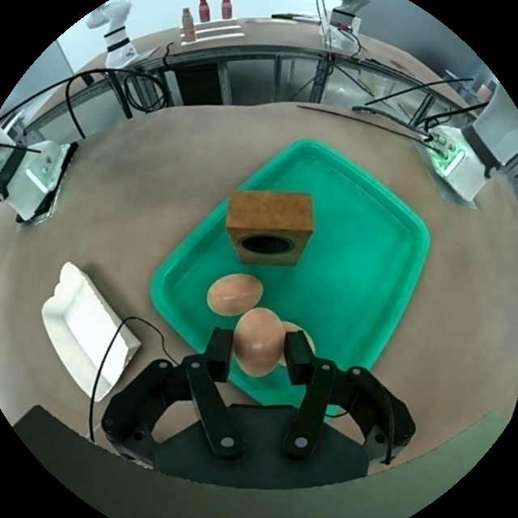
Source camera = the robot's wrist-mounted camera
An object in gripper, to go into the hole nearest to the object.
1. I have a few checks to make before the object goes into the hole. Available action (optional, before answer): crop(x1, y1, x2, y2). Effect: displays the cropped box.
crop(190, 190, 400, 400)
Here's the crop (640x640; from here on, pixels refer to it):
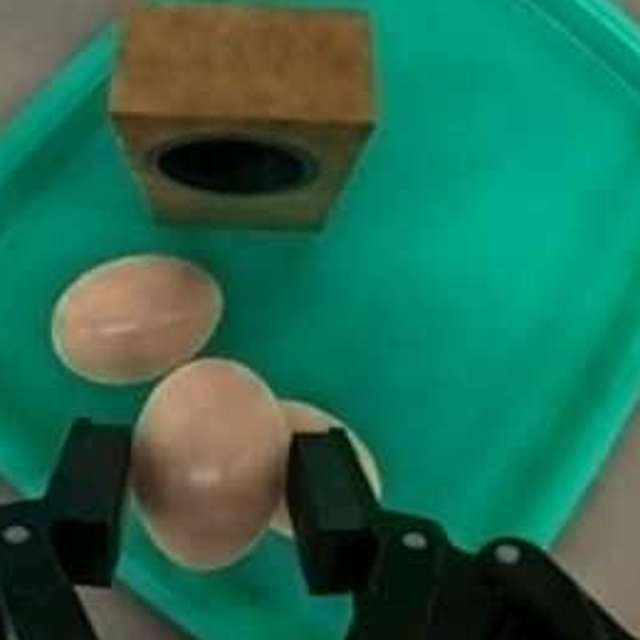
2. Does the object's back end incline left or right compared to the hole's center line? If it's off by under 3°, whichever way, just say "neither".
neither
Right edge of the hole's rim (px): (304,173)
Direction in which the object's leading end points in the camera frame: [0.08, -0.98, 0.18]
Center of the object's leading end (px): (218,358)
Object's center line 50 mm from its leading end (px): (203,534)
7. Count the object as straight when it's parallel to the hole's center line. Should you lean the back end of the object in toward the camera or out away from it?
toward
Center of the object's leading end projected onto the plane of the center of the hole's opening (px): (228,172)
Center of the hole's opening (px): (231,169)
